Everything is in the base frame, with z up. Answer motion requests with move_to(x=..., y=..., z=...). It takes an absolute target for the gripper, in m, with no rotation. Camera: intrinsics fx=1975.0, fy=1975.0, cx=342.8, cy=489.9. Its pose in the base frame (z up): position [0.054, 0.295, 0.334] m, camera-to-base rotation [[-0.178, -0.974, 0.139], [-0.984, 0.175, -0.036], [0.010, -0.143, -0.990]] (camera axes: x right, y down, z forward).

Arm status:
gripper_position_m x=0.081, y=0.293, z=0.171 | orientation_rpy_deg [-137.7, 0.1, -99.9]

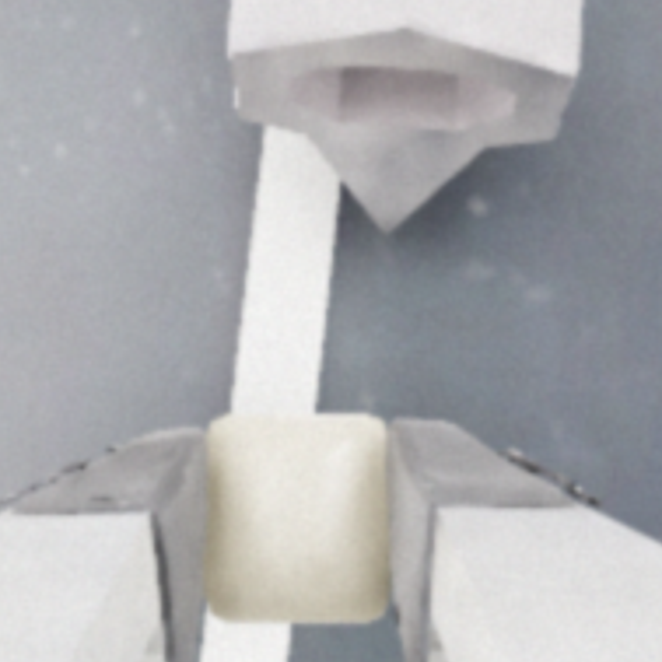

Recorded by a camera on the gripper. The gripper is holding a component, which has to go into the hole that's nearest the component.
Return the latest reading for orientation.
[-137.7, 0.1, -99.9]
